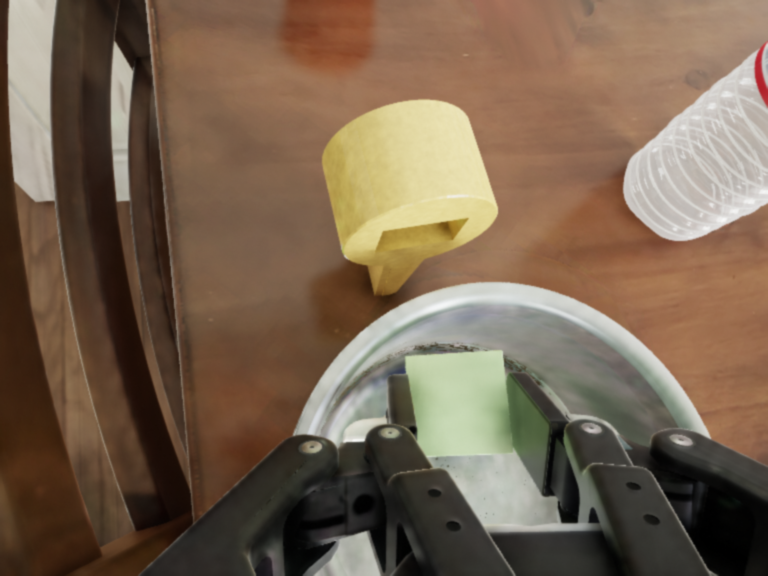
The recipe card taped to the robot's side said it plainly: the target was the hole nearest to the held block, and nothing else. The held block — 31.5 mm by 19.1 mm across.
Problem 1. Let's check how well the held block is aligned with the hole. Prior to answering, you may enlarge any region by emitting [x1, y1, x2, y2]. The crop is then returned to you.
[250, 110, 620, 480]
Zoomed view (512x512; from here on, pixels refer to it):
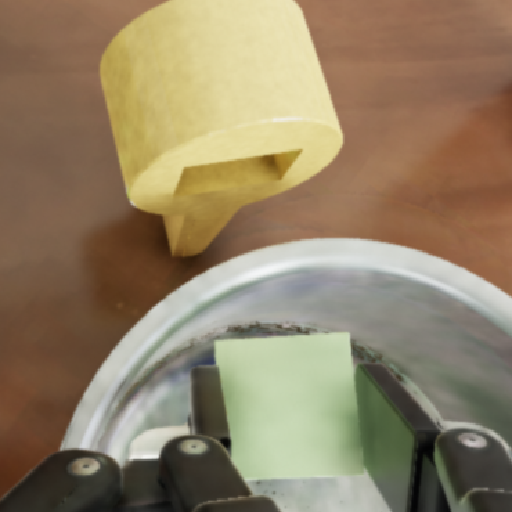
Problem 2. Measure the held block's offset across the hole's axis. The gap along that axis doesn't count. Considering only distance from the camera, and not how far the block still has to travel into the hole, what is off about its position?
It is too close to the camera
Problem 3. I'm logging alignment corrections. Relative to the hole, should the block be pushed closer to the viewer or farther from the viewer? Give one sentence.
It should be pushed farther from the viewer.
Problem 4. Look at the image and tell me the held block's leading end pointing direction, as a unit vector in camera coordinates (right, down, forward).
[-0.04, -0.96, 0.27]
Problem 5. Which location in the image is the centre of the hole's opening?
(235, 174)
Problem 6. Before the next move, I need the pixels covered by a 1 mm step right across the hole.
3.7
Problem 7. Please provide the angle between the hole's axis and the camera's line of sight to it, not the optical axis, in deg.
70°
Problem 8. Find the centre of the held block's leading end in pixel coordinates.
(281, 341)
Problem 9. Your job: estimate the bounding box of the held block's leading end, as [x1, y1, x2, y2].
[214, 331, 349, 349]
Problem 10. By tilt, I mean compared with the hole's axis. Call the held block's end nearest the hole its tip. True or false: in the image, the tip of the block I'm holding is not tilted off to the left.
True
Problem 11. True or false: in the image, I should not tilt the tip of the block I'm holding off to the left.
False
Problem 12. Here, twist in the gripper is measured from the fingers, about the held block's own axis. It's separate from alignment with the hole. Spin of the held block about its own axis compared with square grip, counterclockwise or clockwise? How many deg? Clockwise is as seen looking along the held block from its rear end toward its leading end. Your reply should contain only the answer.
Counterclockwise, 12°
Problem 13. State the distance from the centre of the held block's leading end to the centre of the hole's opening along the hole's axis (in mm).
46.6 mm
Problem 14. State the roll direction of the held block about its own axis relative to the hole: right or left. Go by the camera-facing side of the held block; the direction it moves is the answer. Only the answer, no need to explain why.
Left
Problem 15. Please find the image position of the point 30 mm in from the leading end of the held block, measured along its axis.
(292, 468)
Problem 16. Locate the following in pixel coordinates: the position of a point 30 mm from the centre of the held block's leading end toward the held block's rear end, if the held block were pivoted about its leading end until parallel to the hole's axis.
(316, 464)
